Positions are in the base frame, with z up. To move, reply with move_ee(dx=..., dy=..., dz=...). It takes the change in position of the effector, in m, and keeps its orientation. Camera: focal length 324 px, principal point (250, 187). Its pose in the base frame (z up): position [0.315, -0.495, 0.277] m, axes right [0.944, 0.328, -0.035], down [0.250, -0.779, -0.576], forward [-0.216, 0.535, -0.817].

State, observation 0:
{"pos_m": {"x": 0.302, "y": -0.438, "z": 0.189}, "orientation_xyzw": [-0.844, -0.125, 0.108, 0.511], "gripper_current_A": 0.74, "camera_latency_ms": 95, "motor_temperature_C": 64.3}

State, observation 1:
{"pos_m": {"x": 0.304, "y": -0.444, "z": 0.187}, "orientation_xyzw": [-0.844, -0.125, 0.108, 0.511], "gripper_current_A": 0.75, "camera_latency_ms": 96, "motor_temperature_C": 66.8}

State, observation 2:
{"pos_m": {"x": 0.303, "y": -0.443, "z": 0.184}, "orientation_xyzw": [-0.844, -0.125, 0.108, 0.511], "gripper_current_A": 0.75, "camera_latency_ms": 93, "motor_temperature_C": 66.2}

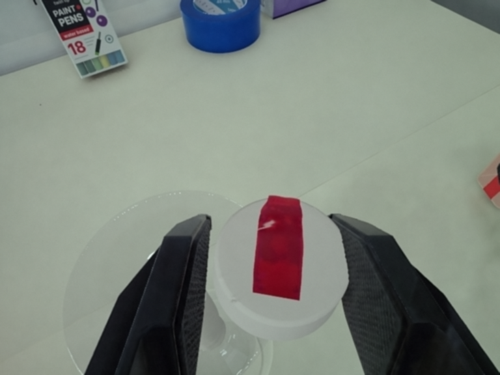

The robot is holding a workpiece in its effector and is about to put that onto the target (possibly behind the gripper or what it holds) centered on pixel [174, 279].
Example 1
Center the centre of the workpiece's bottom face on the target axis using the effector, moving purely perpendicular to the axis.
move_ee(dx=-0.031, dy=-0.012, dz=0.000)

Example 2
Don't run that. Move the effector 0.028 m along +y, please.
move_ee(dx=0.000, dy=0.028, dz=0.000)

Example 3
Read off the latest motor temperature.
66.2 C
